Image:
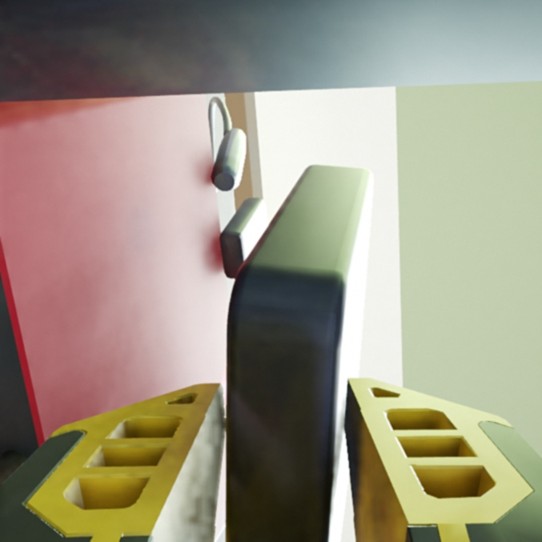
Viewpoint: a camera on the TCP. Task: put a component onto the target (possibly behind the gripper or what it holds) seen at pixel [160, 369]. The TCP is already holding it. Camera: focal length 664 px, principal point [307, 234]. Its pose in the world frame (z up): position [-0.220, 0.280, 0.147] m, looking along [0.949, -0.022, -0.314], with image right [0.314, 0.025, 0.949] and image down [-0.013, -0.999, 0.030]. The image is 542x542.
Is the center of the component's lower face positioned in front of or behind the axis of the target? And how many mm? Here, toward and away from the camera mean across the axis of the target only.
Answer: 5.7 mm in front
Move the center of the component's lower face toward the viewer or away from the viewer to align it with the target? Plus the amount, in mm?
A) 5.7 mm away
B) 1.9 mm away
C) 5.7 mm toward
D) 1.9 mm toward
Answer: A
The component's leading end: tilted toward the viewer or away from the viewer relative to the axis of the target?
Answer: Toward
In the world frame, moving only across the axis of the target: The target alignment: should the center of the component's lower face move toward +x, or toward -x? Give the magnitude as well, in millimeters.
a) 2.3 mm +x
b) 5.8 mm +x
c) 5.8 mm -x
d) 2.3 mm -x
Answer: b
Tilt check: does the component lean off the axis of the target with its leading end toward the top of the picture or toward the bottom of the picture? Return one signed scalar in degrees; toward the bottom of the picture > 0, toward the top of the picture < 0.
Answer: 0
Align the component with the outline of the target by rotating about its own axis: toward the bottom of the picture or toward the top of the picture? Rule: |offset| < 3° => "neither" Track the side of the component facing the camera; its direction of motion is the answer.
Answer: neither
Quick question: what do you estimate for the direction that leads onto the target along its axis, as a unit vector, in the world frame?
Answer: [0.00, 0.00, -1.00]
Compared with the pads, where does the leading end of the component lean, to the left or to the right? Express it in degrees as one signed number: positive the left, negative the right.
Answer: 80
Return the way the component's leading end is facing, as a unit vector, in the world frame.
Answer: [-0.19, 0.06, -0.98]
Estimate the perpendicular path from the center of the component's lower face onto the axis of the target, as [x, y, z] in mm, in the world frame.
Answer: [5.8, -0.1, 0.0]
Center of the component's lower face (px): [272, 386]
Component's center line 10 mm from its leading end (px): [309, 390]
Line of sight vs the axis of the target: 60°
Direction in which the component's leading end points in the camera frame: [-0.99, -0.09, 0.12]
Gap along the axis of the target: 37.9 mm
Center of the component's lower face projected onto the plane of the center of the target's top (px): [149, 372]
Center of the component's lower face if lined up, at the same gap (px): [280, 381]
